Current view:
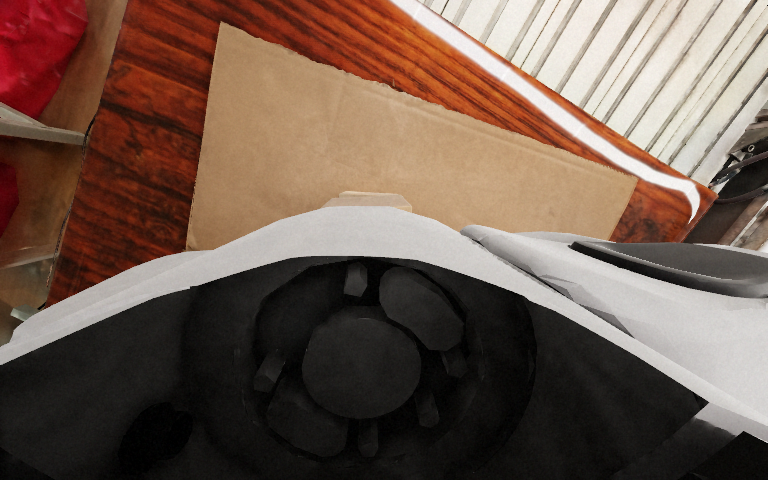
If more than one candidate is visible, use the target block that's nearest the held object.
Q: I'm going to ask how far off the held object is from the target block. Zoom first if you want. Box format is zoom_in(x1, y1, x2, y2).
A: zoom_in(310, 160, 450, 300)
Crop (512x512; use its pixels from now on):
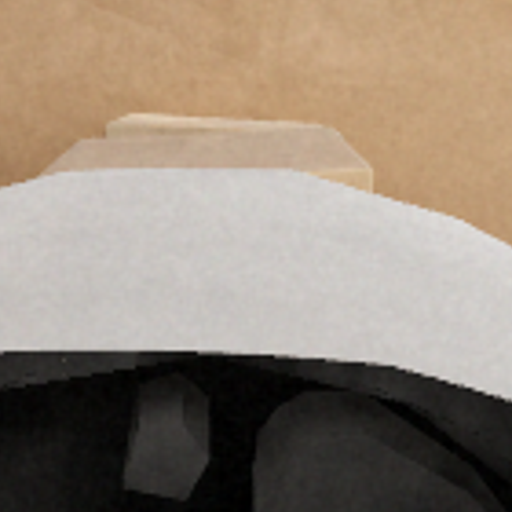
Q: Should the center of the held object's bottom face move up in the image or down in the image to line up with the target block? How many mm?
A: Up, 1.1 mm
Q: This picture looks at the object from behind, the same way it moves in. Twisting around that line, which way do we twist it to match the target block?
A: Clockwise.
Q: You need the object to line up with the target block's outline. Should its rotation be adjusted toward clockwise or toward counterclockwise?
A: It should be adjusted toward clockwise.
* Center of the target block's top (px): [219, 248]
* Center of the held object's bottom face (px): [214, 260]
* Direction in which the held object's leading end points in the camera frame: [-0.05, -0.30, 0.95]
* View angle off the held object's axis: 15.2°
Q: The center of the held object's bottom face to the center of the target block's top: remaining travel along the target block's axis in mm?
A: Hard to tell from nearly end-on: about 0 to 18 mm. A side view would settle it.
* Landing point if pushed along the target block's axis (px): [215, 253]
